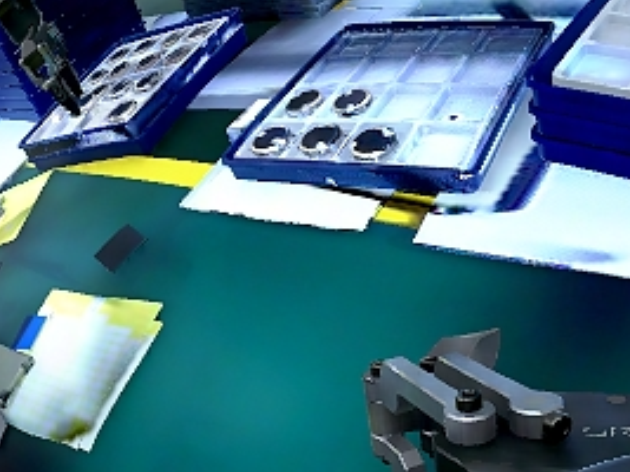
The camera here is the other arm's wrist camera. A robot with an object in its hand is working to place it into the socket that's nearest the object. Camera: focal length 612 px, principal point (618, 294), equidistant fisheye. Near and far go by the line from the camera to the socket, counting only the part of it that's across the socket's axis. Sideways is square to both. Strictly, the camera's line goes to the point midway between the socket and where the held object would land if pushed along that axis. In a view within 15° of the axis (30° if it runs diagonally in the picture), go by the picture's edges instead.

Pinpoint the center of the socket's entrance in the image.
(95, 116)

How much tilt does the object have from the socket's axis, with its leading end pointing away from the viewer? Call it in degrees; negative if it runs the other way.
5

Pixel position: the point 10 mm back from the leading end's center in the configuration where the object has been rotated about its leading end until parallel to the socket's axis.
(80, 103)

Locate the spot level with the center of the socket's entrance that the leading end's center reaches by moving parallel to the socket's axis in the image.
(89, 119)

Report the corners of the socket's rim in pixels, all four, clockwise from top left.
(95, 105), (120, 100), (95, 127), (71, 132)

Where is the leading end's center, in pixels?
(83, 109)

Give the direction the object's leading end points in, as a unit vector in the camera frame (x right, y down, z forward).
[-0.14, 0.66, 0.74]
